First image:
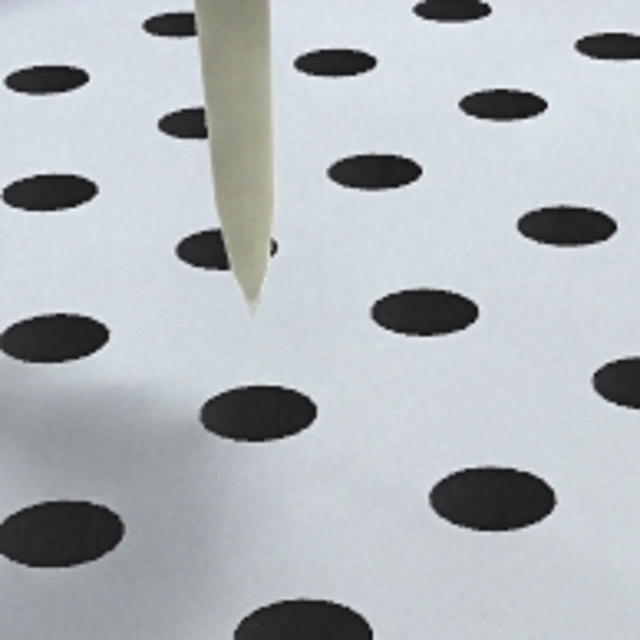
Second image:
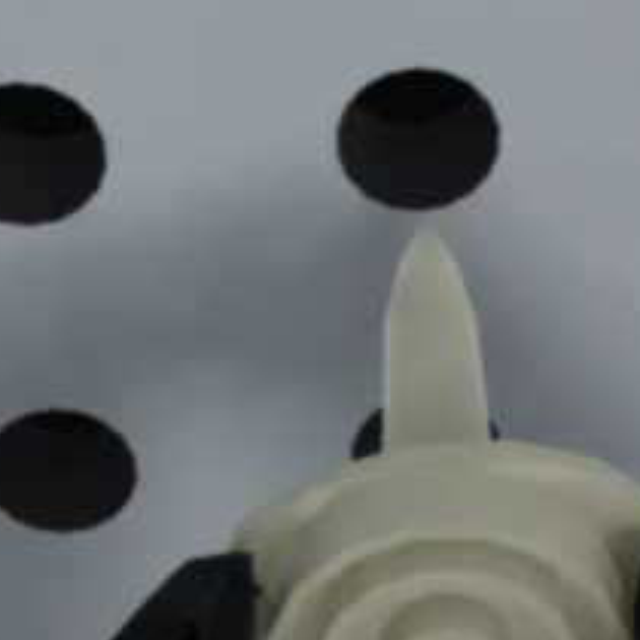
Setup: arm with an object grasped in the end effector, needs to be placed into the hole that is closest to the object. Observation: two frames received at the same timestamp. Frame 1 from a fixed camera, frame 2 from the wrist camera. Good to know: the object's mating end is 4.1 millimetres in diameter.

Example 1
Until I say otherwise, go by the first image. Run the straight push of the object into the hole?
Yes. It's lined up and straight, so slide it straight in.
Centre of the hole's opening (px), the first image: (258, 413)
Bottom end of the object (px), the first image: (253, 320)
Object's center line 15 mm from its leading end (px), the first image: (242, 155)
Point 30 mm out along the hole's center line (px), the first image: (244, 83)
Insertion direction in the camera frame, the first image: [0.01, 0.88, 0.47]
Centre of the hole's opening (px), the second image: (417, 140)
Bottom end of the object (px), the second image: (425, 219)
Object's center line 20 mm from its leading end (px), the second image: (435, 426)
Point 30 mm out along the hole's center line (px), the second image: (438, 427)
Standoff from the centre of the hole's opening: 9.0 mm
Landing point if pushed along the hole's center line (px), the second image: (419, 143)
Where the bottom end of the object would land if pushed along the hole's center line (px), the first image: (257, 414)
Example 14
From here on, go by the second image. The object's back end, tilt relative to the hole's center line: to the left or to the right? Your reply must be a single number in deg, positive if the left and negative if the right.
1
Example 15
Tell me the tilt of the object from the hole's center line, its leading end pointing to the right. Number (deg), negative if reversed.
1
